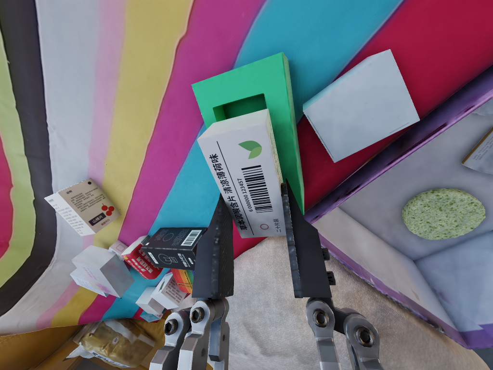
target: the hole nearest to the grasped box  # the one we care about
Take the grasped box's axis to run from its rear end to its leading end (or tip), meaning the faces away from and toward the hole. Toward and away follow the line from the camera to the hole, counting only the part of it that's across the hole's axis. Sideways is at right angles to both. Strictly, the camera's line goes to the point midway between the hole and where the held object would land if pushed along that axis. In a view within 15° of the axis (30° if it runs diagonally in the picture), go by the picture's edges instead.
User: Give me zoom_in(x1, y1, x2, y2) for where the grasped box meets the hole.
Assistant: zoom_in(130, 30, 330, 230)
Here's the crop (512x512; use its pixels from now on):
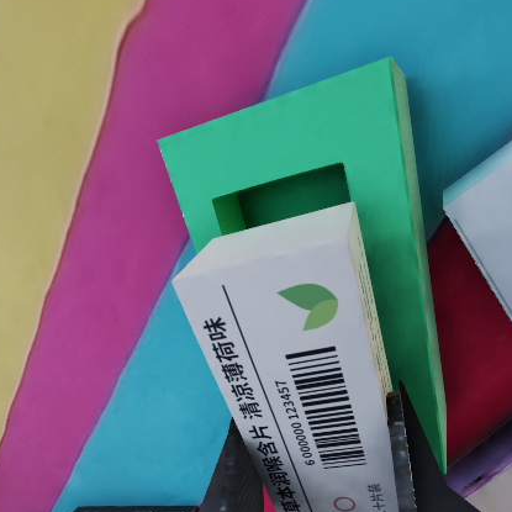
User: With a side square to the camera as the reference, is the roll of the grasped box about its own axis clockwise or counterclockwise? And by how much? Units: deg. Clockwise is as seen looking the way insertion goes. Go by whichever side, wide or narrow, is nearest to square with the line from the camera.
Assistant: 24.1 degrees counterclockwise
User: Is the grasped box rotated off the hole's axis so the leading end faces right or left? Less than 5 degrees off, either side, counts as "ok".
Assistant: Left
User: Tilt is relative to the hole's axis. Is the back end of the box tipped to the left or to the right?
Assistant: right
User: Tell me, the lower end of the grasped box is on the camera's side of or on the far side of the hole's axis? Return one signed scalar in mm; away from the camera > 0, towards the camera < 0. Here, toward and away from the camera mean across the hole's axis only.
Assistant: 3.1
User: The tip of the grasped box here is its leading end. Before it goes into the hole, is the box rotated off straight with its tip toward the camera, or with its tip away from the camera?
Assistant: It's rotated with its tip toward the camera.
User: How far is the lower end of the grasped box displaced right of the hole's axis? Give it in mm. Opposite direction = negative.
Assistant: 7.0
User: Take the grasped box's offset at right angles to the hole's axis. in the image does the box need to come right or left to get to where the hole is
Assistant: left
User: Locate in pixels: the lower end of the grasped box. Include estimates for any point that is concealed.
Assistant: (321, 360)
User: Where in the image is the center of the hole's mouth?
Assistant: (310, 328)
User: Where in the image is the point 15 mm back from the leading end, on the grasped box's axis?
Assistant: (314, 393)
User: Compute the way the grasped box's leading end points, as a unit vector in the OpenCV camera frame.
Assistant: [0.15, -0.59, 0.80]
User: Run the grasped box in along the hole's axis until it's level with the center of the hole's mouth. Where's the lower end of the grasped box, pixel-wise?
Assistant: (326, 350)
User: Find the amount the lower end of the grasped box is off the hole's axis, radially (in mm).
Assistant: 7.6
